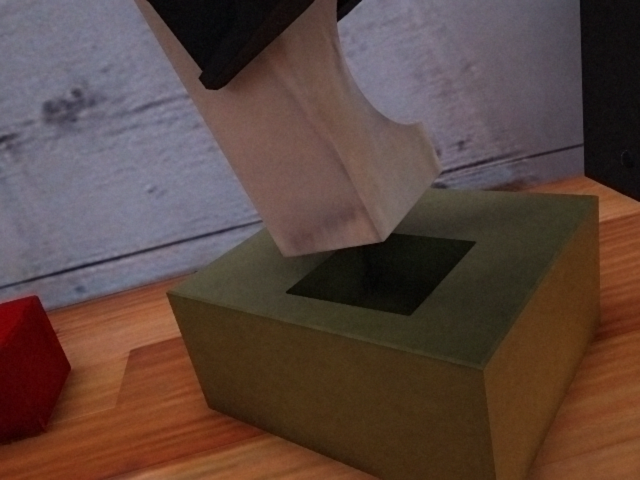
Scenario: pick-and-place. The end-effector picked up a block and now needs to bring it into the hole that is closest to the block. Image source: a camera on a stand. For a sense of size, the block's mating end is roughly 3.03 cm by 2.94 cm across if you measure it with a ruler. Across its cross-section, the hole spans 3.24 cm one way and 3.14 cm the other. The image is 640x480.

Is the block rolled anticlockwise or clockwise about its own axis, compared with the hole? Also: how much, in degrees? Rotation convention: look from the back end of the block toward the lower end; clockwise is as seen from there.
Anticlockwise, 0.3°

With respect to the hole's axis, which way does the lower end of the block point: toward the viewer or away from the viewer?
Toward

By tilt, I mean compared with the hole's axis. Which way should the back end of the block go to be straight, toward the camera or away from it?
Toward the camera, by 2.2°.

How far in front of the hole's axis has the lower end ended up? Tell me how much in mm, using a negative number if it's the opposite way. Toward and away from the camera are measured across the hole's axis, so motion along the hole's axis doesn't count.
-7.5

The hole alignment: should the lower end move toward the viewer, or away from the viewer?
Toward
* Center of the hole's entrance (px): (381, 267)
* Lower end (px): (364, 215)
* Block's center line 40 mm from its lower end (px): (278, 53)
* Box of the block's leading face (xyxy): [284, 170, 445, 259]
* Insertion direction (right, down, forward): [0.21, 0.89, 0.40]
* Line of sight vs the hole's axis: 62.5°
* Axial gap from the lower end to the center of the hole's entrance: 10.1 mm
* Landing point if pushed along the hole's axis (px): (371, 253)
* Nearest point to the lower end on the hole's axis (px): (374, 226)
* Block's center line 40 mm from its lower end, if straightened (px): (328, 34)
